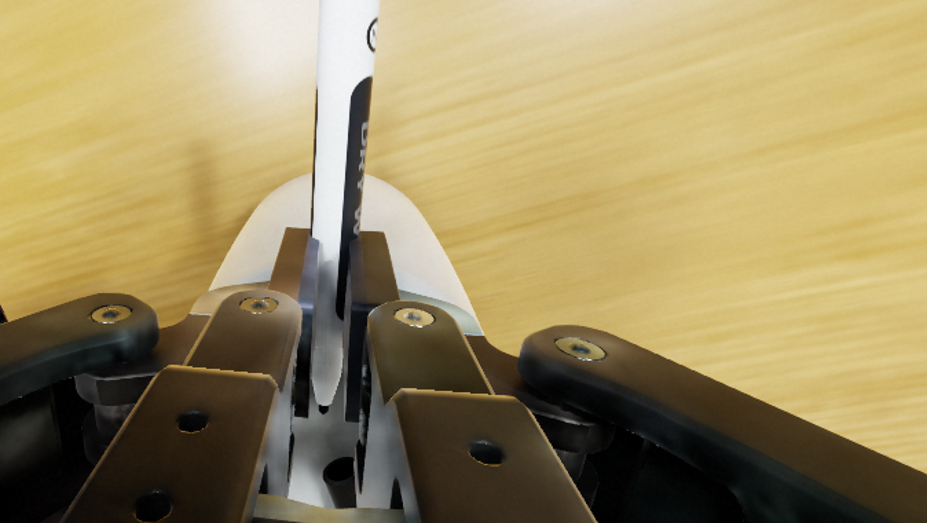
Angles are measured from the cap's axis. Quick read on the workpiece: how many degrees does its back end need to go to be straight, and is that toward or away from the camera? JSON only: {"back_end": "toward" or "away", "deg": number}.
{"back_end": "away", "deg": 11}
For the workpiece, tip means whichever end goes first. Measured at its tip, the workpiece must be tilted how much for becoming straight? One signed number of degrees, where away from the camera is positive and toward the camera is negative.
-11°
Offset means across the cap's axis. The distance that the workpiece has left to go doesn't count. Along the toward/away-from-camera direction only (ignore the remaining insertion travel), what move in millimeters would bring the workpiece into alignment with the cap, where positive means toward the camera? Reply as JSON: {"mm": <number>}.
{"mm": 3.5}
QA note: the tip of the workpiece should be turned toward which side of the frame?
Right
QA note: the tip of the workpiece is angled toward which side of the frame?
Left
